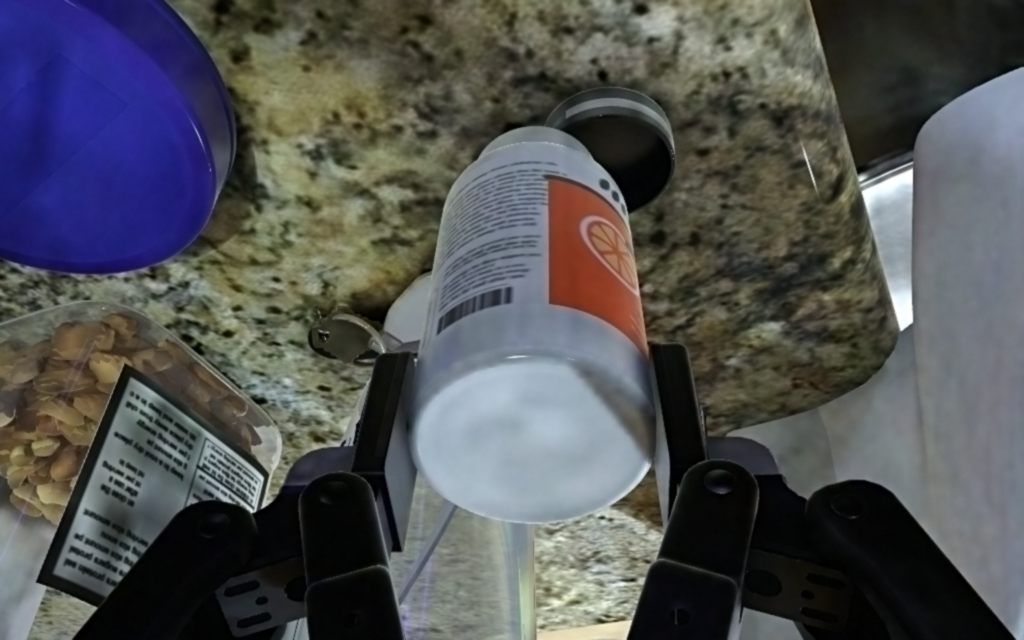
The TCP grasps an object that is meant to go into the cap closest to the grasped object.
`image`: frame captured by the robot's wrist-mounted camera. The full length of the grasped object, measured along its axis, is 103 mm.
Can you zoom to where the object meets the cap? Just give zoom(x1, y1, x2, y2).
zoom(260, 0, 850, 590)
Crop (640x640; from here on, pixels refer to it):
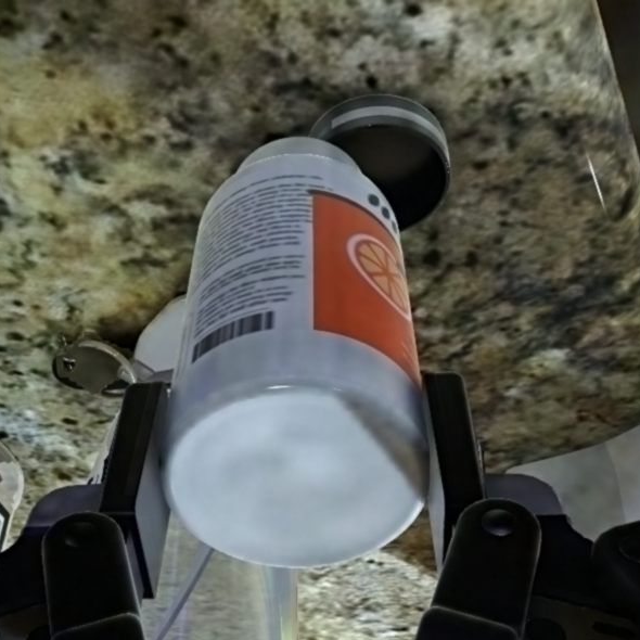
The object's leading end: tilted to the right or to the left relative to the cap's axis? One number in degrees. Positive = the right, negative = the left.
-1
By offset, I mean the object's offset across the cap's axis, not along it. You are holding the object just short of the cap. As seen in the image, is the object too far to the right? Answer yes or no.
No
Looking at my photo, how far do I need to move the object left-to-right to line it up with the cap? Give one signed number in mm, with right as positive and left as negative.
+21 mm
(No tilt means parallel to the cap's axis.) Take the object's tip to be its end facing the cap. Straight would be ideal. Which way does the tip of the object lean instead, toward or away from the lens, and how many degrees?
Away from the lens, 12°
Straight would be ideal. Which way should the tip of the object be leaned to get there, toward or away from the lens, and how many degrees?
Toward the lens, 12°
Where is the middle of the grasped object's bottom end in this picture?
(298,199)
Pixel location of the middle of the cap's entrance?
(376,183)
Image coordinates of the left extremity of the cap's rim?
(307,185)
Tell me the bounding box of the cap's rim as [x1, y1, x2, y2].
[307, 127, 446, 234]
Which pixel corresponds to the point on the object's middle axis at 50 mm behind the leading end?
(297,311)
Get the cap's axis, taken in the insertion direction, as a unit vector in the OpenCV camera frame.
[0.04, -0.77, 0.63]
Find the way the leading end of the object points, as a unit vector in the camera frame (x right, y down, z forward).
[0.03, -0.63, 0.78]
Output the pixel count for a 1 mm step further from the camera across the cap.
2.8
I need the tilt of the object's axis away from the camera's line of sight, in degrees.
30°
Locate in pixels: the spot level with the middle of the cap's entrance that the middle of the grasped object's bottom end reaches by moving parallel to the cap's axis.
(299,183)
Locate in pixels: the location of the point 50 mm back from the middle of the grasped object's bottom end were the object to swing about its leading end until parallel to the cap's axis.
(294,343)
